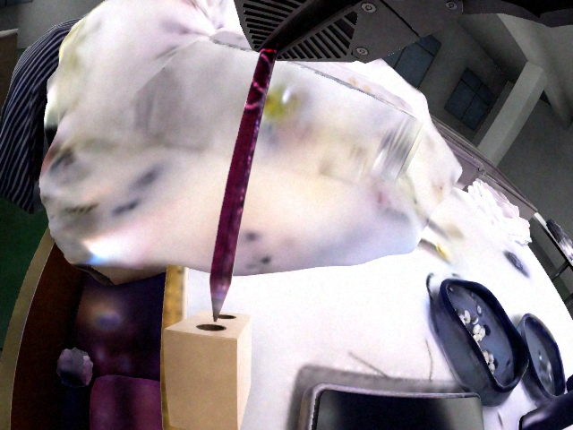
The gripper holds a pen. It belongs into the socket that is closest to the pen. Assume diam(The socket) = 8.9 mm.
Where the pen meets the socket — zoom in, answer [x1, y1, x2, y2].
[160, 260, 260, 360]
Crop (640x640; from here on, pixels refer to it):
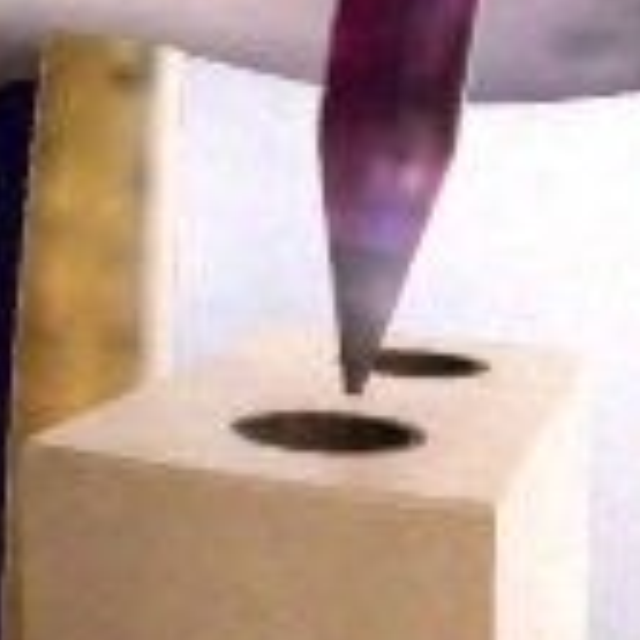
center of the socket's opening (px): [329, 431]
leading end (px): [352, 394]
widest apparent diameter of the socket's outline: 166 px
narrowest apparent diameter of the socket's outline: 36 px
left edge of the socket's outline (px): [246, 426]
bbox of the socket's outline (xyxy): [247, 413, 412, 451]
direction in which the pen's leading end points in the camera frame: [-0.13, 0.97, -0.22]
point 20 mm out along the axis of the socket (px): [342, 65]
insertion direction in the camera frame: [-0.04, 0.98, -0.22]
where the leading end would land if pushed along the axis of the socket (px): [352, 411]
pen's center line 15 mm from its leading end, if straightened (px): [361, 135]
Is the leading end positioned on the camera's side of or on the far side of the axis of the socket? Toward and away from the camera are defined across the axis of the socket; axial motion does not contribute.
far side
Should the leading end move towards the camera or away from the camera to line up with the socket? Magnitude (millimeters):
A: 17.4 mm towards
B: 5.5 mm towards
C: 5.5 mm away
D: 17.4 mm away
B
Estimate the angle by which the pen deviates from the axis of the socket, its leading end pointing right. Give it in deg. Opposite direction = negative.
-5
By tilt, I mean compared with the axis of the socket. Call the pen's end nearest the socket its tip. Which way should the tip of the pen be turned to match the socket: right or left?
Right
